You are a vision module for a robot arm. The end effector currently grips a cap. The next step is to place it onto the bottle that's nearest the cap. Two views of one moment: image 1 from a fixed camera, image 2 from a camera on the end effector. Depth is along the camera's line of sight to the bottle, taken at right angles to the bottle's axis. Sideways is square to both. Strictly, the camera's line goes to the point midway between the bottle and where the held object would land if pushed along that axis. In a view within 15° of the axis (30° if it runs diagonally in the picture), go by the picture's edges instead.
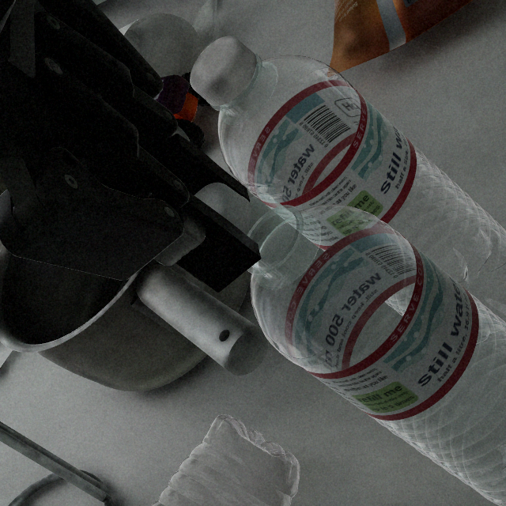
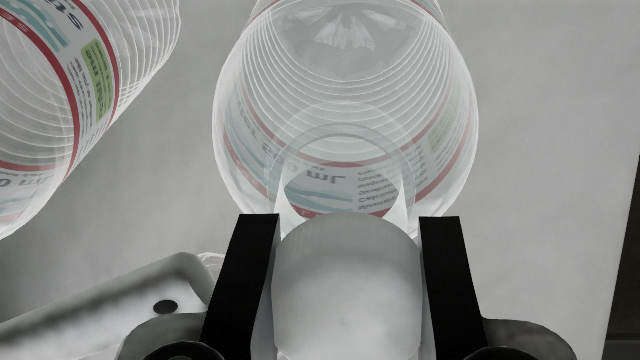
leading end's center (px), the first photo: (222, 230)
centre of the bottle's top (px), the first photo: (270, 238)
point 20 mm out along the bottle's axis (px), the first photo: (233, 209)
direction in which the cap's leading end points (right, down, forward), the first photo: [0.68, 0.49, 0.54]
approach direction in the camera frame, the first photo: [0.65, 0.50, 0.57]
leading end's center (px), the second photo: (347, 279)
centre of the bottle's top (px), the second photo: (341, 194)
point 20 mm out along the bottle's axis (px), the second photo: (339, 248)
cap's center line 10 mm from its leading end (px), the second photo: (346, 315)
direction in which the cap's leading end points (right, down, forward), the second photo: [0.05, -0.46, 0.88]
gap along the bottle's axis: 16.8 mm
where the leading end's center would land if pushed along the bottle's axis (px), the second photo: (348, 232)
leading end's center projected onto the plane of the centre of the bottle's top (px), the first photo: (253, 253)
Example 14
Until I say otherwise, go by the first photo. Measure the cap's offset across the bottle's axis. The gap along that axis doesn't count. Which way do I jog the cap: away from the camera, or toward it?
toward
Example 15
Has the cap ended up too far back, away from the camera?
Yes
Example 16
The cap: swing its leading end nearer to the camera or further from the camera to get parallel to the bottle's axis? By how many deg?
1.9 degrees further
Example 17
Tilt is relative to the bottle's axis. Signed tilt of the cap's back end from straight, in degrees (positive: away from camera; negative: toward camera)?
+1.9°
